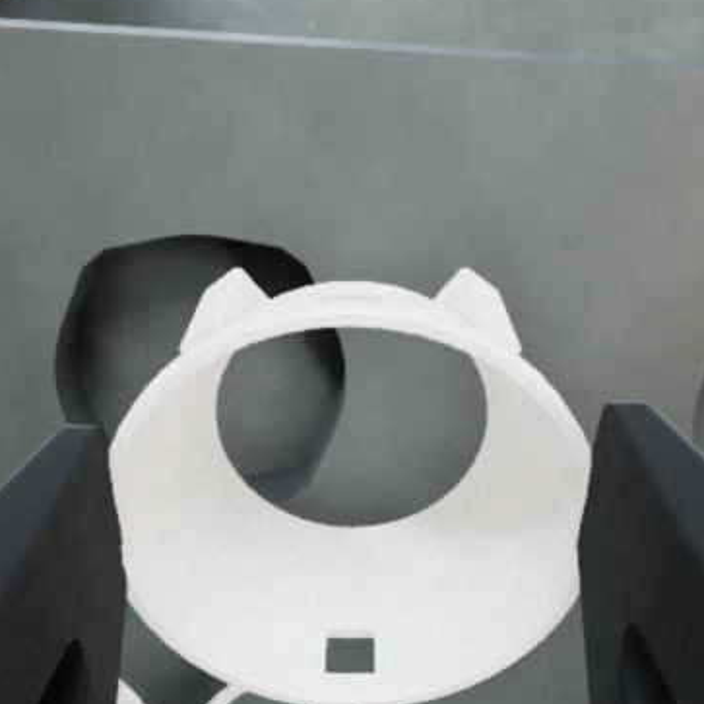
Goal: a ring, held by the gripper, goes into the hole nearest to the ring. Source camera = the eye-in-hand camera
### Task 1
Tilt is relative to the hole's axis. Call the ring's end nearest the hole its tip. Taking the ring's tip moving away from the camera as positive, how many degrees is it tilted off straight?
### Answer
-11.3°
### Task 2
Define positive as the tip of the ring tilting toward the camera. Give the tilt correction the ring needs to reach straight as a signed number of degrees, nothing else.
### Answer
-11.3
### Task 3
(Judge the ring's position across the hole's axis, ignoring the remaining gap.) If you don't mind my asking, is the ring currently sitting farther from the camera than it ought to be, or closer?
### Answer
closer
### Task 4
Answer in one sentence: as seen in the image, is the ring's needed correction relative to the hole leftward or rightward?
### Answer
Its needed correction is leftward.
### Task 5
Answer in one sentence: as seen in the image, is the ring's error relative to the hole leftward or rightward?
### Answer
Its error is rightward.
